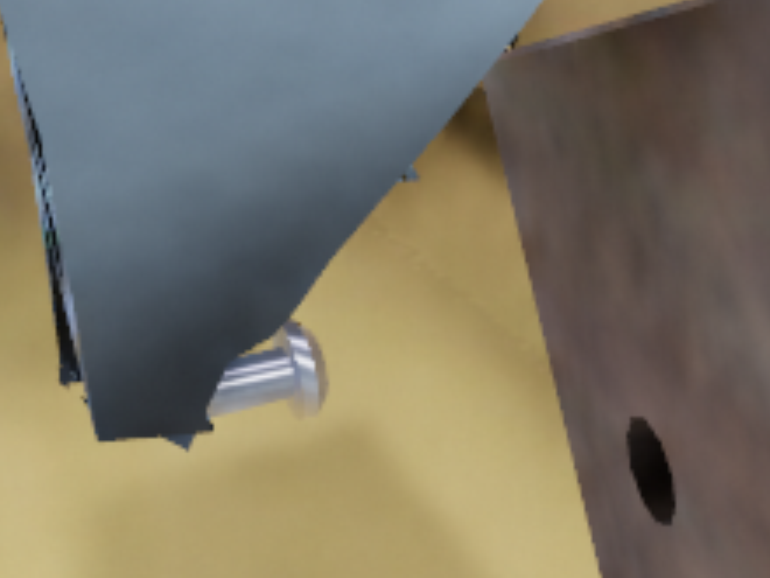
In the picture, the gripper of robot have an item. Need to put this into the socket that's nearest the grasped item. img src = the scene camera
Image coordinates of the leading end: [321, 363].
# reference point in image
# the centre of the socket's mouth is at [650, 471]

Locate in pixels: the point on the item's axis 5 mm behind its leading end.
[226, 386]
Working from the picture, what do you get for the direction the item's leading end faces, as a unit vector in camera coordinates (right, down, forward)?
[0.86, -0.21, 0.46]
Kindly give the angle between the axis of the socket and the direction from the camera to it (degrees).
71°
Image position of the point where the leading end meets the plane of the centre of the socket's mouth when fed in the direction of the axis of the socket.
[594, 289]
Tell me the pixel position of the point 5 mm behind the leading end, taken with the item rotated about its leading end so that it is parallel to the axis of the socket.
[226, 388]
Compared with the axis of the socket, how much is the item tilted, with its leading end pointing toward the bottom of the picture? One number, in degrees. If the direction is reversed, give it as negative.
1
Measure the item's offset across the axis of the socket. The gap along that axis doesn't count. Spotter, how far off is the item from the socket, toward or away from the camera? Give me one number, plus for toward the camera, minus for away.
-0.9 mm
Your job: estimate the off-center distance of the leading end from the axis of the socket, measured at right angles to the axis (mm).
10.5 mm
